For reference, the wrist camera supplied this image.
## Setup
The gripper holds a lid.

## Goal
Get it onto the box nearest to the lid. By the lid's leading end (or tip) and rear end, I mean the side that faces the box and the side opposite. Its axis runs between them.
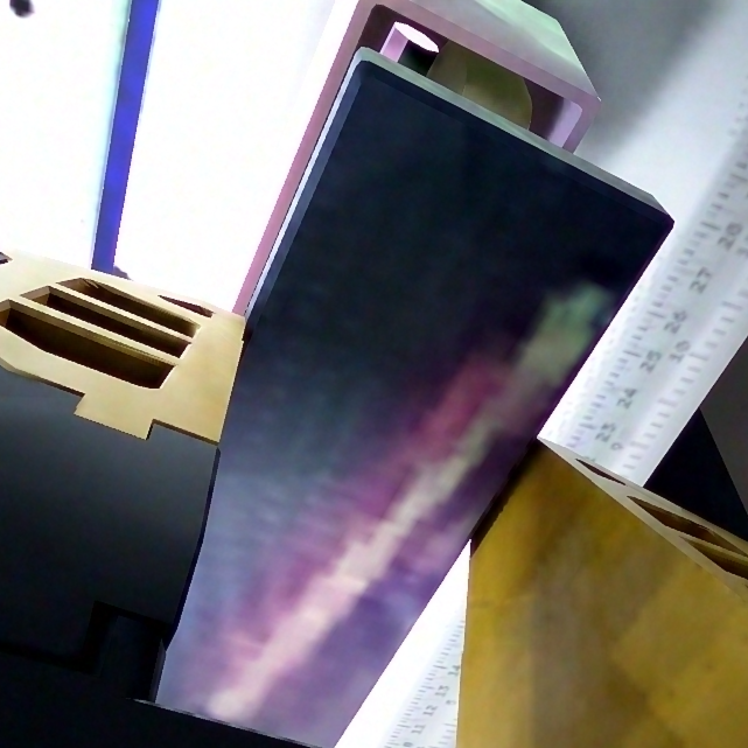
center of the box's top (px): [343, 339]
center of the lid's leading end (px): [334, 472]
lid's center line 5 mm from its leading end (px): [333, 495]
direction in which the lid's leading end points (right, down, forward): [-0.07, -0.55, 0.83]
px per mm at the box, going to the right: 6.7
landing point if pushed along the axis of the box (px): [340, 355]
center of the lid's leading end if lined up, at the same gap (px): [337, 456]

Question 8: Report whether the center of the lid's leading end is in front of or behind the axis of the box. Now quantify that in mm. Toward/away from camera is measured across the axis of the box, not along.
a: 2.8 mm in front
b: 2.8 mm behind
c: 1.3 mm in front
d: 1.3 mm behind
b

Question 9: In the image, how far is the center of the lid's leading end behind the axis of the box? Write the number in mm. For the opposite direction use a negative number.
2.8

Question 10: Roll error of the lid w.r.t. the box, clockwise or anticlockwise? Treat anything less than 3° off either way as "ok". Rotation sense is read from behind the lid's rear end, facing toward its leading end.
ok

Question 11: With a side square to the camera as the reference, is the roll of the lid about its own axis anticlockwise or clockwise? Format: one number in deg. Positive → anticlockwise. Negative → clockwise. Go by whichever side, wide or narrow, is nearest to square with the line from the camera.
-22

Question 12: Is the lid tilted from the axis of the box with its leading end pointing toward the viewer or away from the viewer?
away

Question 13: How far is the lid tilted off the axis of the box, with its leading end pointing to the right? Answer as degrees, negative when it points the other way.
0
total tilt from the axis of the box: 7°
